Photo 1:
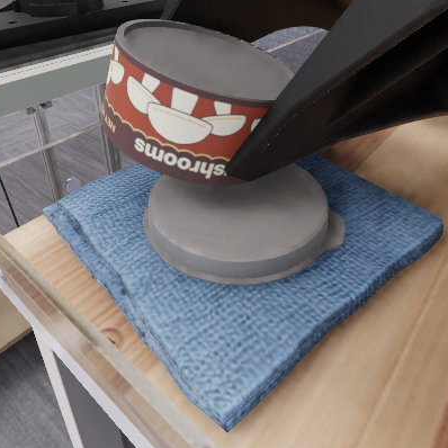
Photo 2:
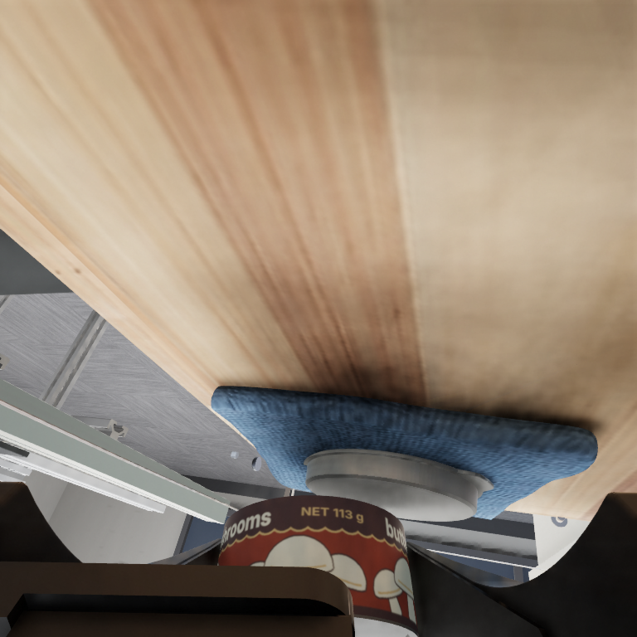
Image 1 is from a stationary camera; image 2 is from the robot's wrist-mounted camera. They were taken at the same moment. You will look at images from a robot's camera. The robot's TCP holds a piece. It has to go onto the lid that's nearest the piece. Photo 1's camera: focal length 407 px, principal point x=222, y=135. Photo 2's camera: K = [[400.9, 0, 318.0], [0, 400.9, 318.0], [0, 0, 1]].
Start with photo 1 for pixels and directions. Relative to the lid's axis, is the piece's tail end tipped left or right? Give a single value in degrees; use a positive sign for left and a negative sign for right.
-17.1

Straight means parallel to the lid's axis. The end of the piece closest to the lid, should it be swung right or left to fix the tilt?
It should be swung right.

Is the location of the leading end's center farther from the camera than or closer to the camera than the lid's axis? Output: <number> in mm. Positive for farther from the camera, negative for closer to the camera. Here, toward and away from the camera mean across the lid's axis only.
18.7

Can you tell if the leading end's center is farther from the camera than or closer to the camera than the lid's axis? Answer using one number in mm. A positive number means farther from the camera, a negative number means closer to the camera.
18.7
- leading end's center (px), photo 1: x=190, y=130
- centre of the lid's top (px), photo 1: x=237, y=193
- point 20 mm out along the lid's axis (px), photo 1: x=238, y=144
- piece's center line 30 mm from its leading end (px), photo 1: x=213, y=55
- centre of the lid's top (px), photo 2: x=386, y=501
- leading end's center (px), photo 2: x=314, y=535
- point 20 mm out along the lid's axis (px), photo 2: x=381, y=563
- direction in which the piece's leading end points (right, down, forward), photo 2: [0.01, -0.66, 0.75]
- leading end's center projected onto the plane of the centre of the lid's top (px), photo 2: x=321, y=491
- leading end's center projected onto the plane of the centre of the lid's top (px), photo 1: x=192, y=165
